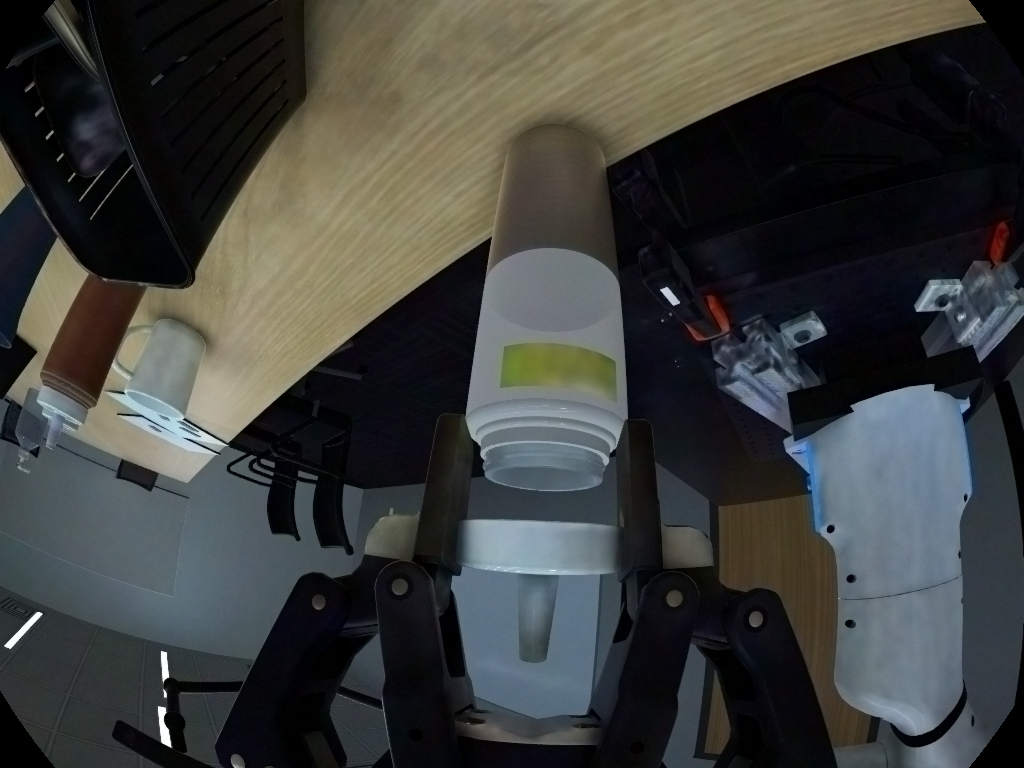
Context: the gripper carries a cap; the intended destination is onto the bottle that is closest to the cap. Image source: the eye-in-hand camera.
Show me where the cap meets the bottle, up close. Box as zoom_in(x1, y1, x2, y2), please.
zoom_in(380, 370, 700, 690)
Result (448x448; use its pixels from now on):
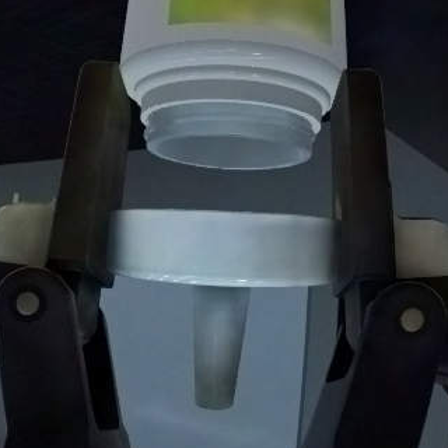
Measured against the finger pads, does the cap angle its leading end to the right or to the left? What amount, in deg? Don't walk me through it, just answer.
0 degrees
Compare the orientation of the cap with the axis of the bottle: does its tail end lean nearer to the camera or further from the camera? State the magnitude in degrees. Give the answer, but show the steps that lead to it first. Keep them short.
Leading end at (225, 219)
30 mm back along its center line: (215, 387)
If it were straight, that would be at (212, 388)
The difference has a component of 1.2 px further from the camera
At about 1.06 px/mm, that's 1.2 / 1.06 = 1.1 mm
Its tail end leans asin(1.1 / 30) = 2° that way, so its leading end points nearer to the camera
=> further, 2 degrees
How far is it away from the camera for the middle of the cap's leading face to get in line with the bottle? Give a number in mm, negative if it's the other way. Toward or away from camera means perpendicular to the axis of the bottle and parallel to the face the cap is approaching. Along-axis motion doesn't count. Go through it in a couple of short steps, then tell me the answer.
Leading end at (225, 219), bottle at (228, 154)
Gap along the axis ≈ 15.0 mm
Pushed straight on, it lands at (230, 137)
Its miss has a component of 17.5 px nearer to the camera
Scale that way ≈ 1.17 px/mm
Offset = 17.5 / 1.17 = 15.0 mm
=> +15.0
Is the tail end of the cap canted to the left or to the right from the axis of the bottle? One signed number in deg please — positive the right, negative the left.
+1
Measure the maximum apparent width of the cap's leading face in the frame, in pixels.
232 px
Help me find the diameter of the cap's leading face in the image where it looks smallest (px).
15 px
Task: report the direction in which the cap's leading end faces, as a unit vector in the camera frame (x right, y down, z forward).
[0.06, -0.92, 0.40]
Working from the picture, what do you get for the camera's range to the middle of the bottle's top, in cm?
11.9 cm
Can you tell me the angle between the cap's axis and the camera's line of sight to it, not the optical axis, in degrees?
86 degrees
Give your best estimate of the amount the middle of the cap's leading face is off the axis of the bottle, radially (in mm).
15.0 mm
